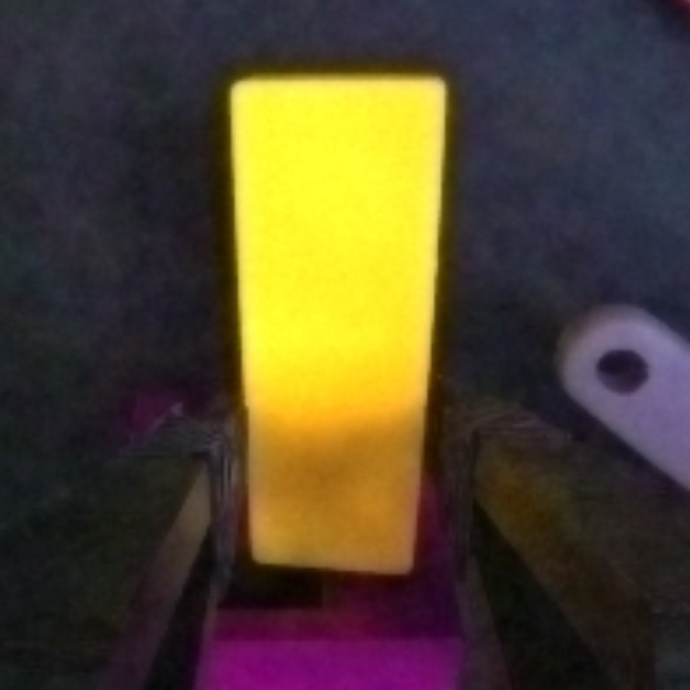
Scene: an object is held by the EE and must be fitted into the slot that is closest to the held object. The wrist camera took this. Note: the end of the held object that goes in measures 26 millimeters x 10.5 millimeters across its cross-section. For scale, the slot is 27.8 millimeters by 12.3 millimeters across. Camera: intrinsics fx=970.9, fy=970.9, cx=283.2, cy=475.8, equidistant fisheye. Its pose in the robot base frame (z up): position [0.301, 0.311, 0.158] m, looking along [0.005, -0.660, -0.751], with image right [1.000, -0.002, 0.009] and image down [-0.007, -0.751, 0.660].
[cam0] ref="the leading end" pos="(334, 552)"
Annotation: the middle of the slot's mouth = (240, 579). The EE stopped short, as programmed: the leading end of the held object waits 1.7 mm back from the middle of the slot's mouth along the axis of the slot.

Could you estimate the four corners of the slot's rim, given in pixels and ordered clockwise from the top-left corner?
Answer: (157, 552), (325, 551), (328, 607), (151, 608)

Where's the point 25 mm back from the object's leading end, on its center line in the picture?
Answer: (336, 421)

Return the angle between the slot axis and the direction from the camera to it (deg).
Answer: 42.7

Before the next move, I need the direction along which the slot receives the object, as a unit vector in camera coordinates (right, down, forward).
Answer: [0.00, 0.75, 0.66]

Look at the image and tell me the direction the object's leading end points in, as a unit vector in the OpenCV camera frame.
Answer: [0.02, 0.82, 0.57]

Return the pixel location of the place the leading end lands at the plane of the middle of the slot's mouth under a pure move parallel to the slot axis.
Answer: (334, 559)

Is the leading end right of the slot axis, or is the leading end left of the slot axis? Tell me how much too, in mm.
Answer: 15 mm right

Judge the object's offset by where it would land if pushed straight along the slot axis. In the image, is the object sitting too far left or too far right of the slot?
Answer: Right

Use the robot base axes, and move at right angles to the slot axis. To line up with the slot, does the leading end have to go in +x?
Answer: no

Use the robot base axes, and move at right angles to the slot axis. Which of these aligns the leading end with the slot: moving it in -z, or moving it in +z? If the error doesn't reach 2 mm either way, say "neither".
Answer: +z

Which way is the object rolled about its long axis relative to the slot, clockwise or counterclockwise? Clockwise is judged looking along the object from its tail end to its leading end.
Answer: clockwise

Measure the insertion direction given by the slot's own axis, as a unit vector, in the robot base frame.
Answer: [0.00, -1.00, 0.00]

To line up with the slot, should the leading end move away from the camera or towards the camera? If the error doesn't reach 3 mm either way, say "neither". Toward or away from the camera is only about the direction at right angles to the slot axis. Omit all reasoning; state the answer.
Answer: towards

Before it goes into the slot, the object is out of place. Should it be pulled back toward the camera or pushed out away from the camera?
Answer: Pulled back

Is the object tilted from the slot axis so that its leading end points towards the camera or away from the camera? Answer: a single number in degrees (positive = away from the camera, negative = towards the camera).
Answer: -6.9

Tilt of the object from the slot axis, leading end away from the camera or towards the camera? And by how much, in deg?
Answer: 6.9 deg towards

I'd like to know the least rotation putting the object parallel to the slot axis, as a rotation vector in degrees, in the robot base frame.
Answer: [7, 0, -1]

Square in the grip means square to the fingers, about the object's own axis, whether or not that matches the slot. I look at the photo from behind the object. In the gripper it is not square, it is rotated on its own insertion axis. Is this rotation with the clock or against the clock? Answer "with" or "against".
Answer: with

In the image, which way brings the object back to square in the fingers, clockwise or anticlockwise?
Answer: anticlockwise

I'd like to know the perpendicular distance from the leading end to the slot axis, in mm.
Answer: 16
